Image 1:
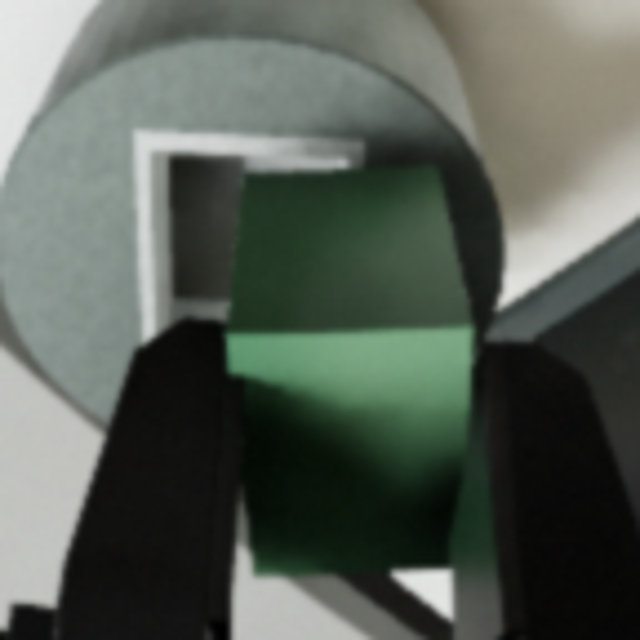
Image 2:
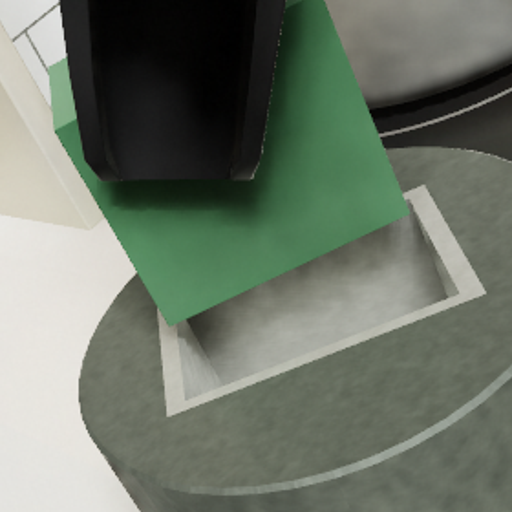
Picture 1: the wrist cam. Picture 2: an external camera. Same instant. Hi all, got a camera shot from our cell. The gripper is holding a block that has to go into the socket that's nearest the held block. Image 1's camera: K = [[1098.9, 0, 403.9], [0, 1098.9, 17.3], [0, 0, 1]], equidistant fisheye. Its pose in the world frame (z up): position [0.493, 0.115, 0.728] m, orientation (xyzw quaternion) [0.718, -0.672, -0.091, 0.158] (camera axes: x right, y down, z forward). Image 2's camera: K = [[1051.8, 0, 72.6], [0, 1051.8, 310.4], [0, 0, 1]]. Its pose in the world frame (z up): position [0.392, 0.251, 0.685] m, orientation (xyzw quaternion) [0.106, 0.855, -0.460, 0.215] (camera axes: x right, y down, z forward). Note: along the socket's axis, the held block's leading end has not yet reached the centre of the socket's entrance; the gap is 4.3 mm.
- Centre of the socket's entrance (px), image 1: [246, 277]
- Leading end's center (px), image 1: [343, 289]
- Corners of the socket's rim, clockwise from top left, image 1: [149, 150], [348, 159], [334, 386], [157, 378]
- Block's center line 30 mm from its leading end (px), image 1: [351, 429]
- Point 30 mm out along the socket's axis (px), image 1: [236, 413]
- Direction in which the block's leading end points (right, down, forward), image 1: [-0.08, -0.34, 0.94]
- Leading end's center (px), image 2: [268, 231]
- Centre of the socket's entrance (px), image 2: [301, 295]
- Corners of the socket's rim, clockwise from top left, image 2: [173, 297], [409, 198], [460, 293], [184, 401]
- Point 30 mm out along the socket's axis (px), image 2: [220, 129]
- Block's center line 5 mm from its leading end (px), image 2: [256, 206]
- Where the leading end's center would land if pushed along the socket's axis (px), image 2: [278, 252]
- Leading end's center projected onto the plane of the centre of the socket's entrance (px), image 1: [342, 272]
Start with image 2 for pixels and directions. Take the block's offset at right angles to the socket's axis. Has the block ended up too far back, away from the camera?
Yes
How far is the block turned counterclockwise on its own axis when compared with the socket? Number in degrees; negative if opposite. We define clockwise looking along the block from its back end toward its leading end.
4
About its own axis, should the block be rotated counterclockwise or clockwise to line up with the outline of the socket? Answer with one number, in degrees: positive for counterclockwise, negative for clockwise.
-4
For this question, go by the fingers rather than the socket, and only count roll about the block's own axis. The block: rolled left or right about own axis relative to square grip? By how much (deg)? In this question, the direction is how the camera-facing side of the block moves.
Right, 7°
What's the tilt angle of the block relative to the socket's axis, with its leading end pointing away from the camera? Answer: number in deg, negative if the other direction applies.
0
